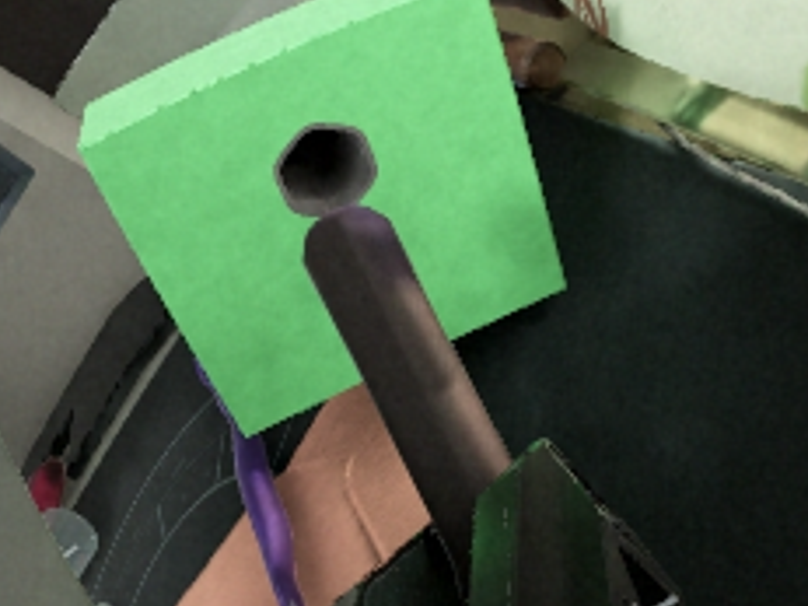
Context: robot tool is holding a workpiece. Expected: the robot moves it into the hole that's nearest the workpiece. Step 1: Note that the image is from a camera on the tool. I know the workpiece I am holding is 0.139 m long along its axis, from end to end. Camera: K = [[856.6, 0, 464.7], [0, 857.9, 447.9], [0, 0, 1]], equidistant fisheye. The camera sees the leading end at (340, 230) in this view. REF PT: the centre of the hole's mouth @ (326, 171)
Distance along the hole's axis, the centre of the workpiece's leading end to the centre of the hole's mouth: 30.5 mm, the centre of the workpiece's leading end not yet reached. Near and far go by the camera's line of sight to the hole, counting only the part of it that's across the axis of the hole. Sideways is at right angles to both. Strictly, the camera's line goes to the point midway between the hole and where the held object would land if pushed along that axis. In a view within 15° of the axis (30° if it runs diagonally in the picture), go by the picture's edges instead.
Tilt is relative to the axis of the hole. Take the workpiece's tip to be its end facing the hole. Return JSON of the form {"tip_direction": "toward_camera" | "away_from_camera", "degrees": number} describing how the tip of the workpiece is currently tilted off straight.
{"tip_direction": "toward_camera", "degrees": 23}

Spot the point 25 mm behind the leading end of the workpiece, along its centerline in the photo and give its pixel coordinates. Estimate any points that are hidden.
(388, 326)

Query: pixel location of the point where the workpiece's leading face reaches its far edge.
(354, 251)

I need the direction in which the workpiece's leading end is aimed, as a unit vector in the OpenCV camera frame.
[-0.42, -0.82, 0.40]

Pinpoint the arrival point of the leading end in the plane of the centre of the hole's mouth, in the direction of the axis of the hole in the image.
(310, 178)

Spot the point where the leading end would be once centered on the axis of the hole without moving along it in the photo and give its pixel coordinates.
(358, 221)
